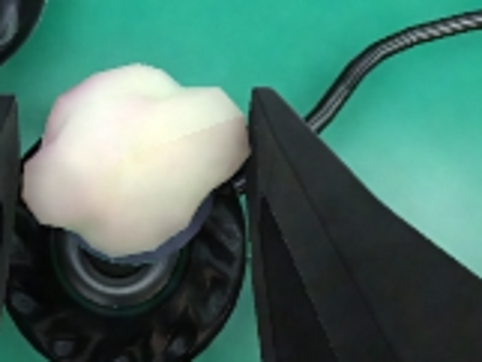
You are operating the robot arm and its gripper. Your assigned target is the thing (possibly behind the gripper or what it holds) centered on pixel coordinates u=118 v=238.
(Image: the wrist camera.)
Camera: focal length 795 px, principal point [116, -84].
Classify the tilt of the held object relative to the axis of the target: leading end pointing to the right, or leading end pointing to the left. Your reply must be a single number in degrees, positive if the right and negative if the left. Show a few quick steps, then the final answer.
Leading end at [131, 172]
10 mm back along its center line: [131, 166]
If it were straight, that would be at [131, 167]
The difference has a component of 0.2 px to the left
At about 7.36 px/mm, that's 0.2 / 7.36 = 0.0 mm
Its tail end leans asin(0.0 / 10) = 0° that way
Final answer: 0
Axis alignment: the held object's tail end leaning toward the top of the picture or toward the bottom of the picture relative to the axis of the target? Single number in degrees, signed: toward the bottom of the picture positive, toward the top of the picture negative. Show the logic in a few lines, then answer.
Leading end at [131, 172]
10 mm back along its center line: [131, 166]
If it were straight, that would be at [131, 167]
The difference has a component of 0.7 px toward the top of the picture
At about 7.69 px/mm, that's 0.7 / 7.69 = 0.1 mm
Its tail end leans asin(0.1 / 10) = 1° that way, so its leading end points toward the bottom of the picture
Final answer: -1
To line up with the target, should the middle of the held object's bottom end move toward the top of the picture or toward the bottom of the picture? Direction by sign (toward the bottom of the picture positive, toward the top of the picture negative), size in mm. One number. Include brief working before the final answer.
Leading end at [131, 172], target at [118, 238]
Gap along the axis ≈ 1.4 mm
Pushed straight on, it lands at [131, 173]
Its miss has a component of 65.4 px toward the top of the picture
Scale that way ≈ 7.22 px/mm
Offset = 65.4 / 7.22 = 9.1 mm
Final answer: 9.1
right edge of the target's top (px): [182, 238]
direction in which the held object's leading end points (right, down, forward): [0.02, 0.38, 0.93]
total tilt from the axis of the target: 1°
